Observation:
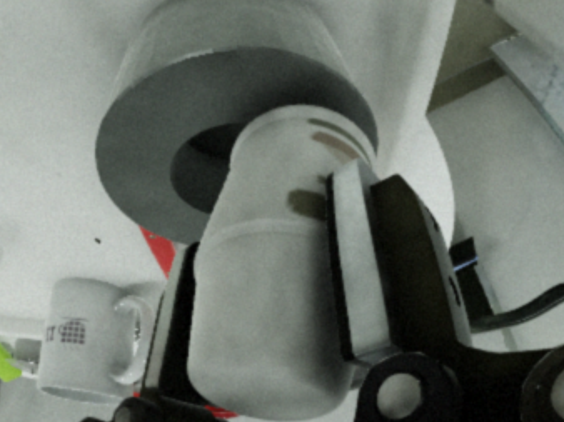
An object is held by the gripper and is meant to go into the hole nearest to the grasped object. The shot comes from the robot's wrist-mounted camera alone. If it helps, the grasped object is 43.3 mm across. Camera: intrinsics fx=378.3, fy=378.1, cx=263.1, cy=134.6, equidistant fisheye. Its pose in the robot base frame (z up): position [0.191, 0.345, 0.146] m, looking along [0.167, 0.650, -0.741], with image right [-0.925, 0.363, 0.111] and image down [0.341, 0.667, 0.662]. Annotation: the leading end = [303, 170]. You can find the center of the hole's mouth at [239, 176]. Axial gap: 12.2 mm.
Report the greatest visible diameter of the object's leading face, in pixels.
145 px

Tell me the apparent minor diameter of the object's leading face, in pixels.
121 px

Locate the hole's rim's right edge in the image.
[307, 164]

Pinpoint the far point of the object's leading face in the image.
[304, 225]

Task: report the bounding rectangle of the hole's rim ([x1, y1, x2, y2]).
[170, 122, 307, 216]

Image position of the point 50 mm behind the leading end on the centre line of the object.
[280, 311]

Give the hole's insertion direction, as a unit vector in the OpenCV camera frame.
[-0.11, -0.66, 0.74]

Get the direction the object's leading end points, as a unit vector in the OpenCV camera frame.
[0.17, -0.47, 0.86]

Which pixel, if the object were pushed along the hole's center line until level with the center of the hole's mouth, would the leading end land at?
[296, 142]

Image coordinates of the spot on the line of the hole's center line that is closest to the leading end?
[241, 204]

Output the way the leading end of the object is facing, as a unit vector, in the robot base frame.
[-0.17, 0.31, -0.94]

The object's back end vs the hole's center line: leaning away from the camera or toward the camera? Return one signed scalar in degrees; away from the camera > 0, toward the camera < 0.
-15.2

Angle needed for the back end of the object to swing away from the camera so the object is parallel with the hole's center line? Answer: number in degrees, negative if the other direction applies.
15.2

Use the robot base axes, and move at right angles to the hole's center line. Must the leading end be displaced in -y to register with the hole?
No

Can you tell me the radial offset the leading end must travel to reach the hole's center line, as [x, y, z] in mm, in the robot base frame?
[22.4, 5.7, 0.0]

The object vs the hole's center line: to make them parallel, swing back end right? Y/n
Yes

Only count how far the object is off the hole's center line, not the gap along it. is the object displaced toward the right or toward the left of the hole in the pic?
toward the right

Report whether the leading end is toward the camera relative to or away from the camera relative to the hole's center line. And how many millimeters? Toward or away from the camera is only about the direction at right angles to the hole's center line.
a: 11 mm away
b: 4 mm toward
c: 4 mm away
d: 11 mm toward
d

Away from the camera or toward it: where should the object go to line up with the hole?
Away from it

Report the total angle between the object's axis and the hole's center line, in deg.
20.7 degrees
